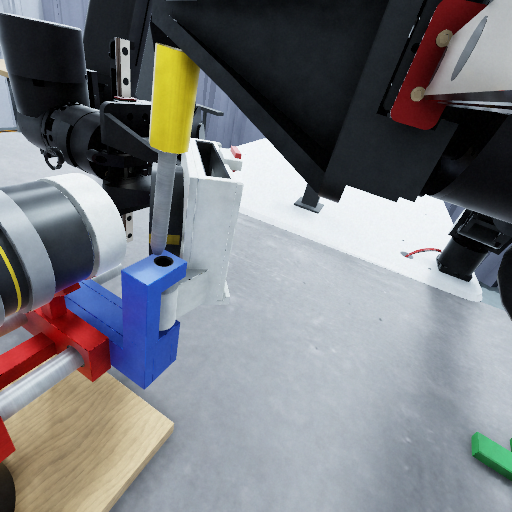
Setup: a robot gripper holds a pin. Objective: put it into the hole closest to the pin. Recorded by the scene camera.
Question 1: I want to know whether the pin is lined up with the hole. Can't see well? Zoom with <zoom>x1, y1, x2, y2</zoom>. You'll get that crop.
<zoom>90, 170, 200, 280</zoom>
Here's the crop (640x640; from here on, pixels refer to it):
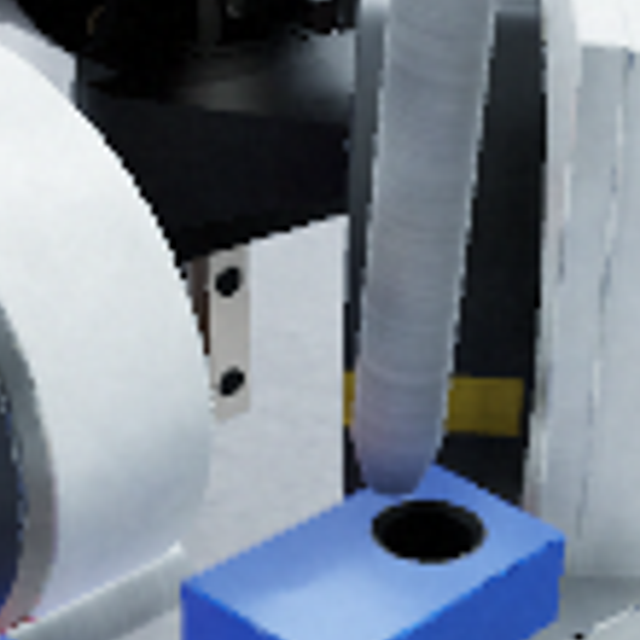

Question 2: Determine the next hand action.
Swing the pin's rear end 3° left and 2° away from the camera, pivoting on its lower end. Move the pin 3.1 mm right and 2.5 mm towards the camera. Then slide it straight in.
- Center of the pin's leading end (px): [391, 485]
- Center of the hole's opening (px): [429, 531]
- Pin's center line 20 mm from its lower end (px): [414, 273]
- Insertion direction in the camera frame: [-0.21, 0.83, 0.52]
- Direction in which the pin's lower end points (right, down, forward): [-0.27, 0.80, 0.53]
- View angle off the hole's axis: 55°
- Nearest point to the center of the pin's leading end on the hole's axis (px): [430, 504]
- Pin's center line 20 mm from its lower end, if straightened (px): [400, 267]
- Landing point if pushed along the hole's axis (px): [390, 512]
